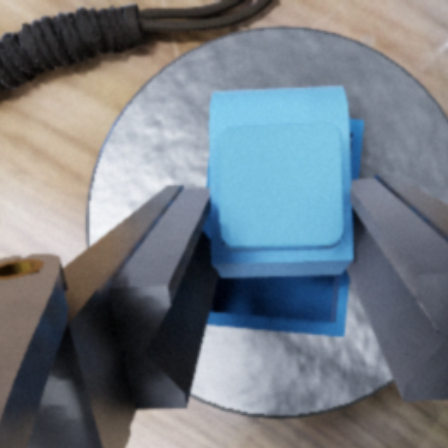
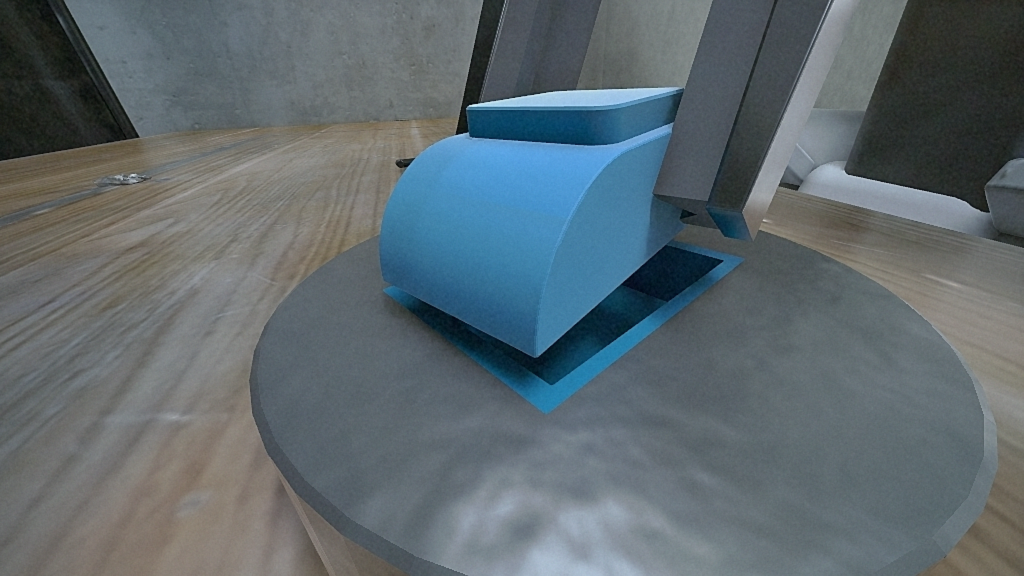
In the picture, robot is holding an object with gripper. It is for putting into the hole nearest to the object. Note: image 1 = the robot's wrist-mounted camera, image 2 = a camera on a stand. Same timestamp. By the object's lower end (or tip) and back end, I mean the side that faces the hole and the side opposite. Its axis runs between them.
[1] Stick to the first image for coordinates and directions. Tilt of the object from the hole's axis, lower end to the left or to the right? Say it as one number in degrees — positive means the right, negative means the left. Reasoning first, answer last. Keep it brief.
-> Lower end at [278, 187]
20 mm back along its center line: [279, 155]
If it were straight, that would be at [279, 160]
The difference has a component of 0.2 px to the right
At about 4.51 px/mm, that's 0.2 / 4.51 = 0.0 mm
Its back end leans asin(0.0 / 20) = 0° that way
So: 0

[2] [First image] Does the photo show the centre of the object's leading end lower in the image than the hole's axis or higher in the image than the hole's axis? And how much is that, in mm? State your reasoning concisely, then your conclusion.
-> Lower end at [278, 187], hole at [278, 222]
Gap along the axis ≈ 7.4 mm
Pushed straight in, it lands at [278, 195]
Its miss has a component of 27.6 px toward the top of the picture
Scale that way ≈ 3.56 px/mm
Offset = 27.6 / 3.56 = 7.8 mm
So: Higher, 7.8 mm

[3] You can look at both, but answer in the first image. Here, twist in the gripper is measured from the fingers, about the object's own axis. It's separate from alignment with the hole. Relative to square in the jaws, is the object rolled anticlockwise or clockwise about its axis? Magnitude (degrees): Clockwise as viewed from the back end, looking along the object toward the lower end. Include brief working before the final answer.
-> Across its lower end, its midline runs from [219, 189] to [338, 185]
Square in the fingers, that would run from [219, 190] to [338, 184]
So it's rolled about 1° clockwise
So: Clockwise, 1°

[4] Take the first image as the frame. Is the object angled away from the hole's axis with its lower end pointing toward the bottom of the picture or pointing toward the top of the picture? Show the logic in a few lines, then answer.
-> Lower end at [278, 187]
20 mm back along its center line: [279, 155]
If it were straight, that would be at [279, 160]
The difference has a component of 5.4 px toward the top of the picture
At about 4.52 px/mm, that's 5.4 / 4.52 = 1.2 mm
Its back end leans asin(1.2 / 20) = 3° that way, so its lower end points toward the bottom of the picture
So: Down

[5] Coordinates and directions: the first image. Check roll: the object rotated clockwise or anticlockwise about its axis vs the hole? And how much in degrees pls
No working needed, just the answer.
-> Anticlockwise, 6°

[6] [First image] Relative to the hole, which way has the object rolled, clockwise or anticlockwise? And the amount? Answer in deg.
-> Anticlockwise, 6°
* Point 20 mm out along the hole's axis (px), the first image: [278, 204]
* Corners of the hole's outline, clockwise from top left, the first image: [220, 123], [353, 133], [335, 322], [204, 311]
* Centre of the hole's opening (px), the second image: [572, 273]
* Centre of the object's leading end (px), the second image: [548, 250]
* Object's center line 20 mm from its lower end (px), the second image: [545, 129]
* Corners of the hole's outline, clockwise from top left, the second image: [407, 287], [582, 222], [724, 260], [551, 386]
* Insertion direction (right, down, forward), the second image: [0.03, 0.88, 0.47]
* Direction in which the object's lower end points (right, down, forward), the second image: [0.07, 0.86, 0.51]
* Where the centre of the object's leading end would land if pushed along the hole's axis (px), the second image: [548, 287]
